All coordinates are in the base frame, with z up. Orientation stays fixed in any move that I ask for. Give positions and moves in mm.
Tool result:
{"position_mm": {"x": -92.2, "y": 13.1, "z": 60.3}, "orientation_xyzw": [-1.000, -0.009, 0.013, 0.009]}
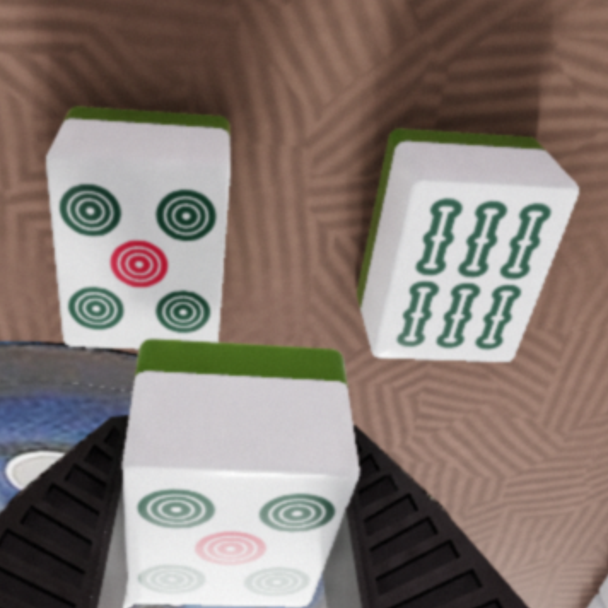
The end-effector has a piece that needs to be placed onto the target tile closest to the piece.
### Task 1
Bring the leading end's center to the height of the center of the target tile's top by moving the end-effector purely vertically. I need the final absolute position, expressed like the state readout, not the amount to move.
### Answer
{"x": -92.2, "y": 13.1, "z": 33.9}

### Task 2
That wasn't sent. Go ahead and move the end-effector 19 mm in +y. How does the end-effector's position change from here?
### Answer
{"x": 0.0, "y": 19.0, "z": 0.0}
